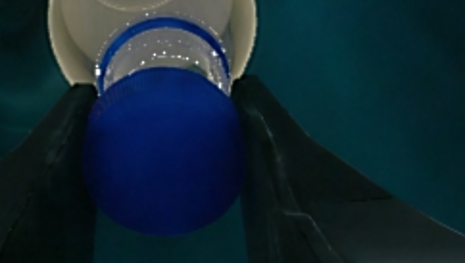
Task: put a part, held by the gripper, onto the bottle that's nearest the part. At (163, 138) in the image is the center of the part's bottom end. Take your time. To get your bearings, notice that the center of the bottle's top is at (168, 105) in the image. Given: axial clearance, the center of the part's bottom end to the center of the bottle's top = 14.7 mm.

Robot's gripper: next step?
Tilt the part's back end 4° to the right, pivoting on its leading end. Move the part 2 mm to the right. Then slide it straight on.
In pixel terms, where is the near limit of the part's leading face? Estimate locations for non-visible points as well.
(150, 66)
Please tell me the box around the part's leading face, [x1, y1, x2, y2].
[85, 65, 242, 206]
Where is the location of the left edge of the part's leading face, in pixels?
(87, 150)
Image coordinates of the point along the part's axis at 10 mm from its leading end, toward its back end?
(163, 163)
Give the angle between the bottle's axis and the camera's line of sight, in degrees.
25°
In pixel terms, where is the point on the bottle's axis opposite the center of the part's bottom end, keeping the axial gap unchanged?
(175, 135)
